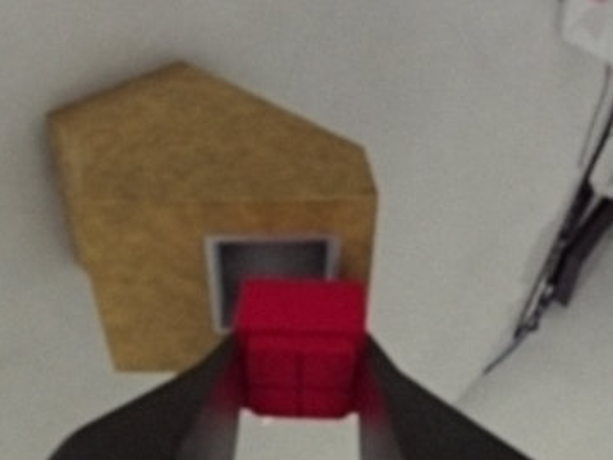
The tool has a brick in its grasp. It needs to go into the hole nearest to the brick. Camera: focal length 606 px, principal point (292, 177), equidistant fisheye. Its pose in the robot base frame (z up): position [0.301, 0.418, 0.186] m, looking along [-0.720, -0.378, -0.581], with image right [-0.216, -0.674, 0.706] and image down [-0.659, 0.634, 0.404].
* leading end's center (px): (303, 324)
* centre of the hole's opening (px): (273, 287)
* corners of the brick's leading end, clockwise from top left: (244, 277), (364, 281), (357, 364), (249, 361)
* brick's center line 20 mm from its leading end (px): (300, 376)
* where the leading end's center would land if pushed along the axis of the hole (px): (302, 301)
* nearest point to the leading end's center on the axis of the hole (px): (274, 309)
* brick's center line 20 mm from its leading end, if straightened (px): (307, 378)
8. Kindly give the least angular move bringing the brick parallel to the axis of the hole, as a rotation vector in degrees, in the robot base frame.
[5, -3, 1]
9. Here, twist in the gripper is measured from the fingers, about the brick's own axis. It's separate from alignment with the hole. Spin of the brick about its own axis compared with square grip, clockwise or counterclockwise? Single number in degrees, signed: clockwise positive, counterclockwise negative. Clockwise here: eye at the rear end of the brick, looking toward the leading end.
-0.4
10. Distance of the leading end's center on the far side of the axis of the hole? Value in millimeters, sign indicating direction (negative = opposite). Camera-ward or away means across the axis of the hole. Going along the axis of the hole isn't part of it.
6.1
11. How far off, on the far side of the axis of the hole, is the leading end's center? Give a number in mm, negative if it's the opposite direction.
6.1
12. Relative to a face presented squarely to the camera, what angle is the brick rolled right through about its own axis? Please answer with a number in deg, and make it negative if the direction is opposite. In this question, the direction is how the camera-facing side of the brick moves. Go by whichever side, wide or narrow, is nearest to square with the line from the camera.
-2.4
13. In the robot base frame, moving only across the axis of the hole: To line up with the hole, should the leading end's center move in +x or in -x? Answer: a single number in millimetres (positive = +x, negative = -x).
7.3
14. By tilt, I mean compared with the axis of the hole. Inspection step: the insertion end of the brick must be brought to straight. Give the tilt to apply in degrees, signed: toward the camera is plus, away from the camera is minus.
2.1°
